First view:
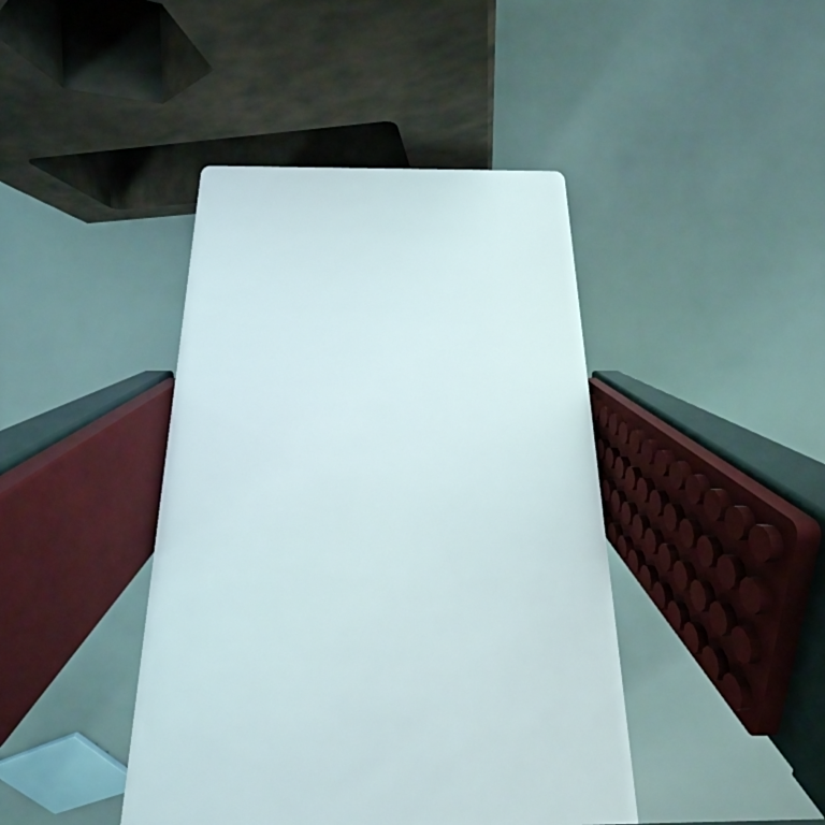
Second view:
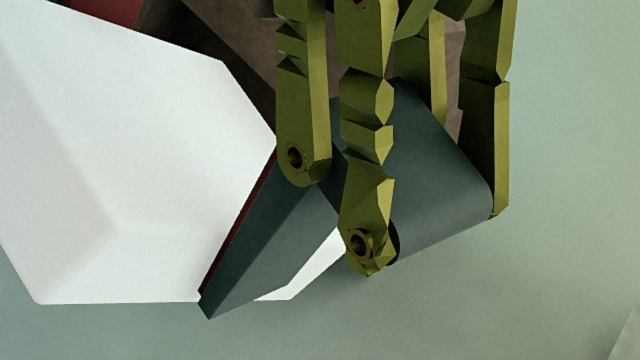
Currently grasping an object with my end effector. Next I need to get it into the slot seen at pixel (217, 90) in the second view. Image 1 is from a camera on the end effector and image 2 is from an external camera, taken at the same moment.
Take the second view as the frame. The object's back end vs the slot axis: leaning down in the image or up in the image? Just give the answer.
Up
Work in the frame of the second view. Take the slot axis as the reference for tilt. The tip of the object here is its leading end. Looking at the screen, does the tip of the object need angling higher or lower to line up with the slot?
Higher
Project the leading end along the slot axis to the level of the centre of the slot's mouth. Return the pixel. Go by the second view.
[271, 174]
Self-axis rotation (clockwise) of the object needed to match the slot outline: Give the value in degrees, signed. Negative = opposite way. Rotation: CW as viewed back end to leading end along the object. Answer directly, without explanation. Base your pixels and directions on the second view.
-10
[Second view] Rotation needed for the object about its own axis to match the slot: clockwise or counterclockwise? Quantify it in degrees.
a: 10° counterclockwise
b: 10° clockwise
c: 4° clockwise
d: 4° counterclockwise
a
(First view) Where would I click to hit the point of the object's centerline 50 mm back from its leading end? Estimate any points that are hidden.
[384, 449]
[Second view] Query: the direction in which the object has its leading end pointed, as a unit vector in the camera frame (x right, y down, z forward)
[0.43, 0.08, 0.90]
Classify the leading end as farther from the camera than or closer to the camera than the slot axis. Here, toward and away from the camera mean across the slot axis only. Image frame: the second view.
Closer
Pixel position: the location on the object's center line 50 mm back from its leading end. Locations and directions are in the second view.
[153, 159]
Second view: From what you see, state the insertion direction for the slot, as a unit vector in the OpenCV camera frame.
[0.60, -0.14, 0.79]
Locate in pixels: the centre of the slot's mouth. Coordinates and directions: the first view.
[233, 172]
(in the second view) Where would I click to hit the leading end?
[255, 177]
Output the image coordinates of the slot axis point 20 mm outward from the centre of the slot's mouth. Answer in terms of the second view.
[167, 97]
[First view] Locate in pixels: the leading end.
[385, 207]
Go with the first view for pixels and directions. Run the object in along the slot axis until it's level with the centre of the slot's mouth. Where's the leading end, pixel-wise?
[384, 173]
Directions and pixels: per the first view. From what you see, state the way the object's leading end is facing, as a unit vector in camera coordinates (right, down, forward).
[-0.01, -0.95, 0.31]
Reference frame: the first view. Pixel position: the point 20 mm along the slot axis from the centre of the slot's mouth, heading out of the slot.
[237, 274]
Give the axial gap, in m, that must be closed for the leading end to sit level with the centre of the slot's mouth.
0.007 m
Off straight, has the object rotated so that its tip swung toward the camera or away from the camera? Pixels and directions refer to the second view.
Away from the camera
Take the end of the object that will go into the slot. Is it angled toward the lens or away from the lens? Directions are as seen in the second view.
Away from the lens
